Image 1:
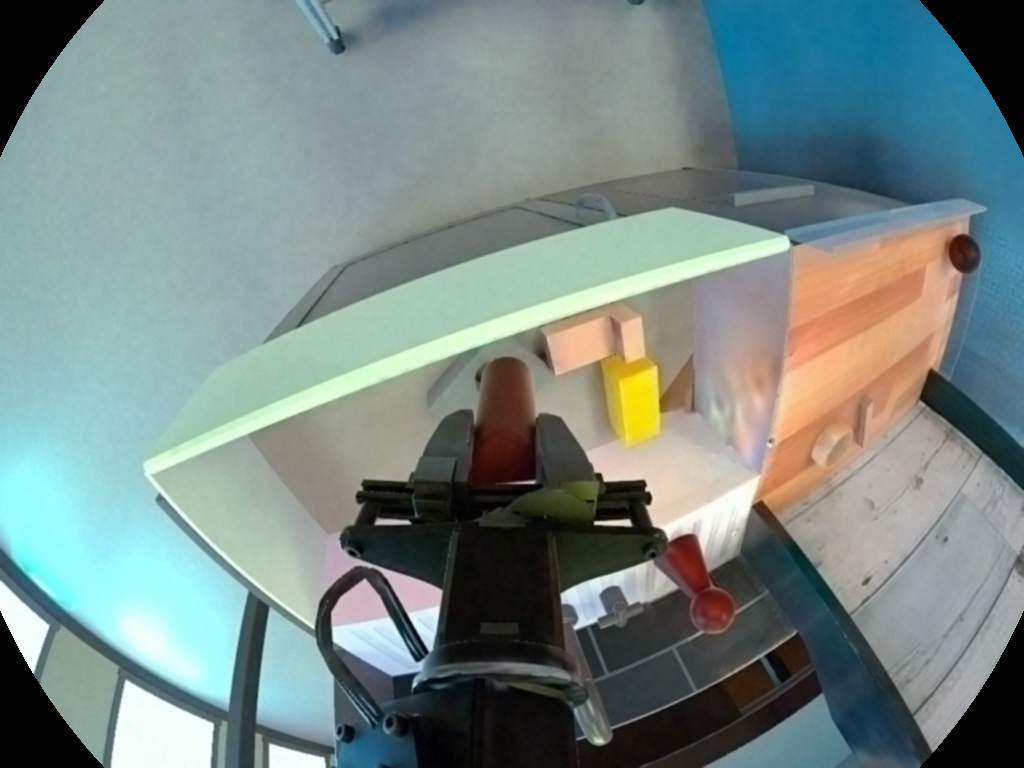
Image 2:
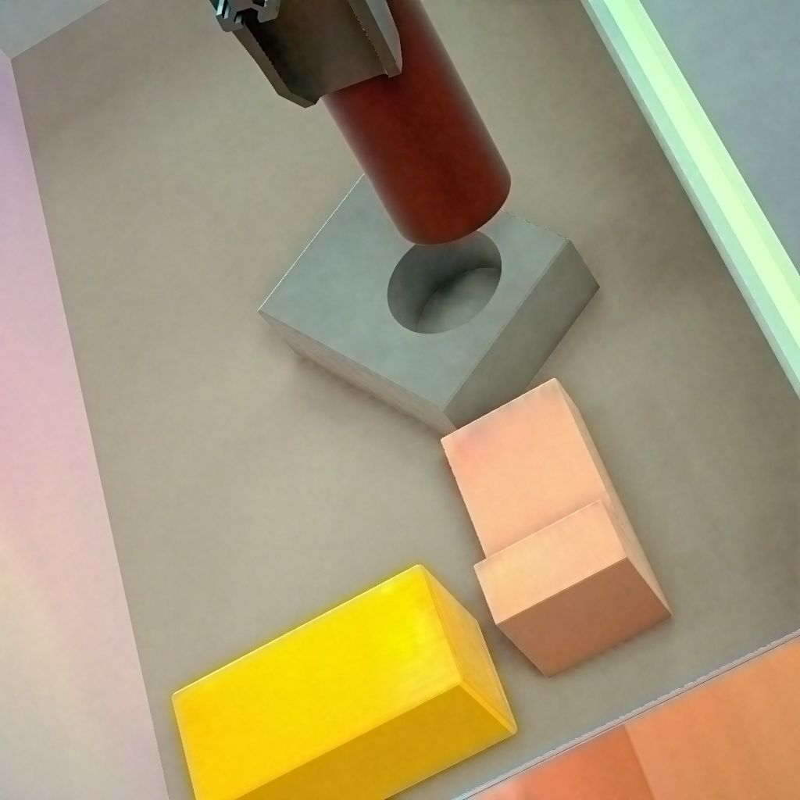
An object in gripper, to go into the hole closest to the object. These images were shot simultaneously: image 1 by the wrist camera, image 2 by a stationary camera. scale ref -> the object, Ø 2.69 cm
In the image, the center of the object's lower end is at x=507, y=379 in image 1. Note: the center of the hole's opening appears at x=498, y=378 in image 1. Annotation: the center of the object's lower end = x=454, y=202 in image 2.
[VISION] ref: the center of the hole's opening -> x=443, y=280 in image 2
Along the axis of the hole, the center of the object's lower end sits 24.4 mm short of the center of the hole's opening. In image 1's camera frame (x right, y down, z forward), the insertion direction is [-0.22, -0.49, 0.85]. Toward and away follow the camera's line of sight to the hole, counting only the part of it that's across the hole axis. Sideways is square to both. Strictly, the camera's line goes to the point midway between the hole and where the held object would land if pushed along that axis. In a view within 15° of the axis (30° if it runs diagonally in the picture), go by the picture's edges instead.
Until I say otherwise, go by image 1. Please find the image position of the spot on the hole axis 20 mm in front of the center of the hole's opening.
x=505, y=396
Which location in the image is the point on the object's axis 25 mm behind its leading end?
x=506, y=405
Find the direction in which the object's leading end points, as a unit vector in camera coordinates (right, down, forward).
[0.00, -0.50, 0.87]
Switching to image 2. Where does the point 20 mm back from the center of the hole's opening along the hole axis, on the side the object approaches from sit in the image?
x=406, y=230
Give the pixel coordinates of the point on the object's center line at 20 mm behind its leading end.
x=415, y=132
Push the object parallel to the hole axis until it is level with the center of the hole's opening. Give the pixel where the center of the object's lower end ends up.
x=497, y=264
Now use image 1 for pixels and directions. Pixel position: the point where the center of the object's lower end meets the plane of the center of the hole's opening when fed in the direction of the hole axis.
x=498, y=359
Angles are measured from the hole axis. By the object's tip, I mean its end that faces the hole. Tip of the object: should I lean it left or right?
Left.
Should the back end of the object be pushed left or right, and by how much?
Right, 12°
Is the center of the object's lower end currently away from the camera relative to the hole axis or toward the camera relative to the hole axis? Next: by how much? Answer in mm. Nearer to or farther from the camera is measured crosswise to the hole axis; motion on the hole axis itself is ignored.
12.3 mm toward
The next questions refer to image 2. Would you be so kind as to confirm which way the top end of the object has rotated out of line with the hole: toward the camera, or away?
Away
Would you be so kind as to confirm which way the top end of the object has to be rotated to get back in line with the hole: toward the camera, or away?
Toward
